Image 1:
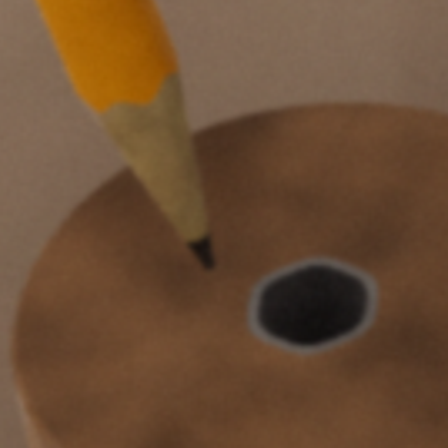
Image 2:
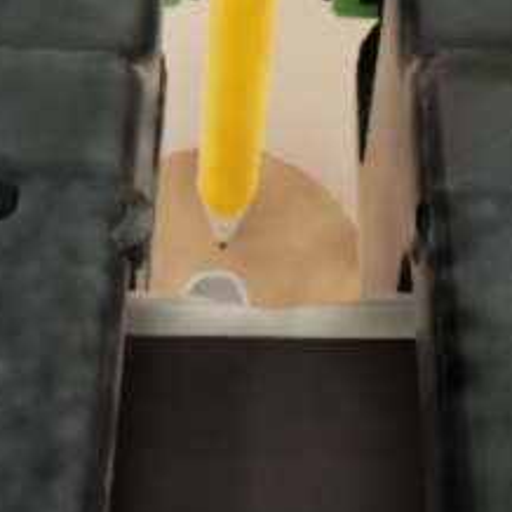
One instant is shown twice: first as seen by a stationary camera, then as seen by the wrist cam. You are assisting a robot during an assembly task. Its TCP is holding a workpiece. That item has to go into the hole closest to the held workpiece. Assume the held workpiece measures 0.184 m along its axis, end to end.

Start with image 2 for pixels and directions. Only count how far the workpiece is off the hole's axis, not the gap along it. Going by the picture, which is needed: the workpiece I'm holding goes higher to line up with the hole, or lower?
lower

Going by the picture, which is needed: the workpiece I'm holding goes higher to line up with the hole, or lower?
lower

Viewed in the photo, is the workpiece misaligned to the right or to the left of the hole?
Right

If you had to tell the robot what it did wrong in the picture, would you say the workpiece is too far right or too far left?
I'd say it's too far right.

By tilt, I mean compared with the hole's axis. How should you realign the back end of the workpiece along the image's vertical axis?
Tilt it down

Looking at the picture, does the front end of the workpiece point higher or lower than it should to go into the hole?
lower

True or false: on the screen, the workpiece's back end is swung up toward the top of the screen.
True

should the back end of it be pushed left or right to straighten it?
left

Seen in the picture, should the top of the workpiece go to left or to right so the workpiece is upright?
left

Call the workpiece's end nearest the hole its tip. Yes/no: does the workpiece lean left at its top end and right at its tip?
no
